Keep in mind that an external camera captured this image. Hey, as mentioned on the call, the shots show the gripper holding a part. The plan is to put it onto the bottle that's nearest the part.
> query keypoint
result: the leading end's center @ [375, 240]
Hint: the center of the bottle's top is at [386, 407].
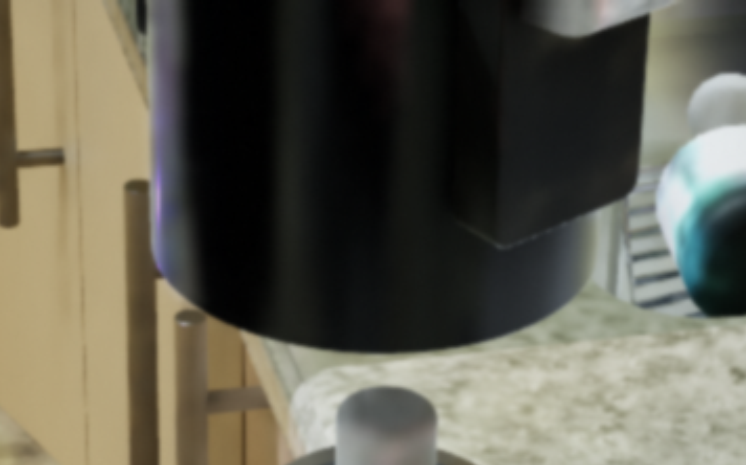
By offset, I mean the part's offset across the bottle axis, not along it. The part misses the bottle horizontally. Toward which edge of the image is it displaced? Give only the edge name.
left
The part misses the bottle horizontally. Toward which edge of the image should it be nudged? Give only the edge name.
right
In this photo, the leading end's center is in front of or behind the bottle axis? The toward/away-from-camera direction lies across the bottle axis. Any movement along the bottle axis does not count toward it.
behind
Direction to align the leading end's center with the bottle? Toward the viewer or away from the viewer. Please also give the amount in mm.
toward, 5 mm
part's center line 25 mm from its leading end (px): [379, 44]
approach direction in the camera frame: [-0.06, 0.85, 0.52]
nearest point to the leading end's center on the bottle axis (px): [390, 260]
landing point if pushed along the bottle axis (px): [372, 386]
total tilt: 1°
